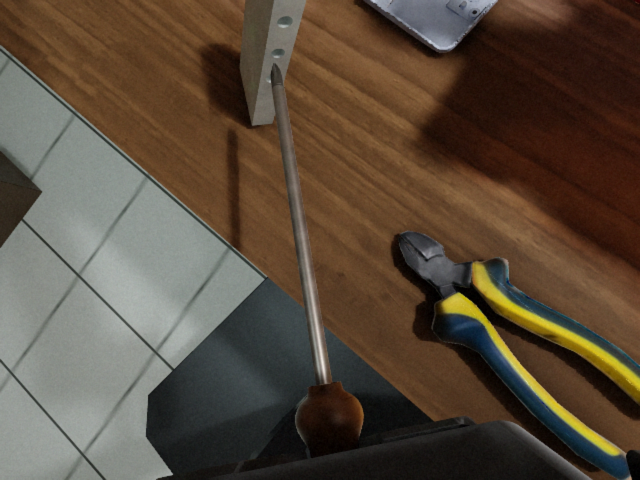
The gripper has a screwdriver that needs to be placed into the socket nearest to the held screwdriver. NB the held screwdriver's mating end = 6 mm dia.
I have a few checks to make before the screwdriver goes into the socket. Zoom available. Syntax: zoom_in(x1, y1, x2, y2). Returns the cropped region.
zoom_in(220, 30, 320, 130)
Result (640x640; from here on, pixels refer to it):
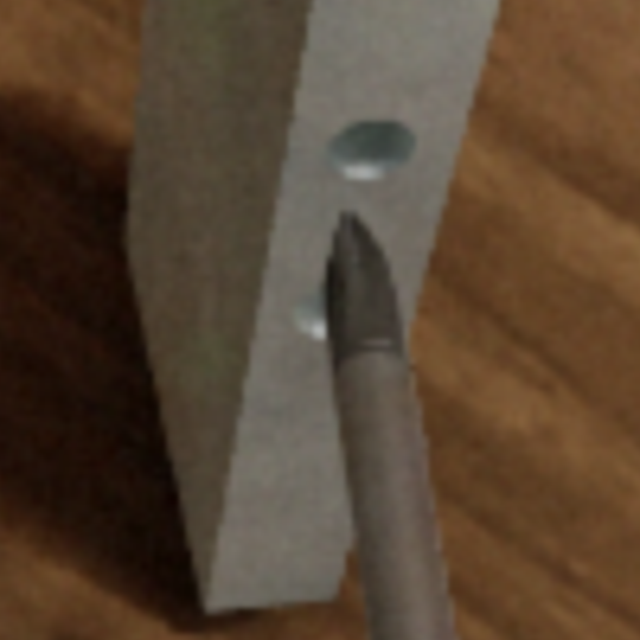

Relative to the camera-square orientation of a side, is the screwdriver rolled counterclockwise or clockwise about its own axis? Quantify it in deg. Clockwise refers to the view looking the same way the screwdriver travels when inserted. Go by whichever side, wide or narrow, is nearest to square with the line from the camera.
Can't tell exactly from this view: probably between 33° clockwise and 3° clockwise. A closer look or another angle would help.

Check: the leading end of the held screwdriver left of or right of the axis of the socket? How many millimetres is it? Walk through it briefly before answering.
Leading end at [346, 215], socket at [370, 149]
Gap along the axis ≈ 6.0 mm
Pushed straight in, it lands at [330, 142]
Its miss has a component of 37.9 px left
Scale that way ≈ 13.44 px/mm
Offset = 37.9 / 13.44 = 2.8 mm
=> Left, 2.8 mm

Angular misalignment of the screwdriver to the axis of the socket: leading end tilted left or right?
Right

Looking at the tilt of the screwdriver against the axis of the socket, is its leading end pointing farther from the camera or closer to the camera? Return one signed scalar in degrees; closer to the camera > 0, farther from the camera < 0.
-11

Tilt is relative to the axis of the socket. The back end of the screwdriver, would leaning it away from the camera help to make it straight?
Yes

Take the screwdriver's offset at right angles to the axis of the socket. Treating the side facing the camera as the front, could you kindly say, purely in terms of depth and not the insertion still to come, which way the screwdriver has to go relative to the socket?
Toward the back

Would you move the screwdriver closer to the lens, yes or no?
No

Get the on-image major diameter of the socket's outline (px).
93 px

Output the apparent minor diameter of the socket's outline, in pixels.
57 px

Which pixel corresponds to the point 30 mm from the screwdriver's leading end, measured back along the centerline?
[398, 554]

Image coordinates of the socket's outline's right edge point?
[415, 139]

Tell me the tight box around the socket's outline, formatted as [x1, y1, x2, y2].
[324, 119, 416, 178]

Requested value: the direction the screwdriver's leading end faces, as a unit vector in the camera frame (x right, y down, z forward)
[-0.16, -0.93, 0.32]

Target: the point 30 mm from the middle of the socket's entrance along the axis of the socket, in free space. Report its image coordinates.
[455, 518]

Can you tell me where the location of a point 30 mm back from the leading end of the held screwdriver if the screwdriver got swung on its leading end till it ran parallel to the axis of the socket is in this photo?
[432, 591]

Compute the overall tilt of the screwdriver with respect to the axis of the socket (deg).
11°
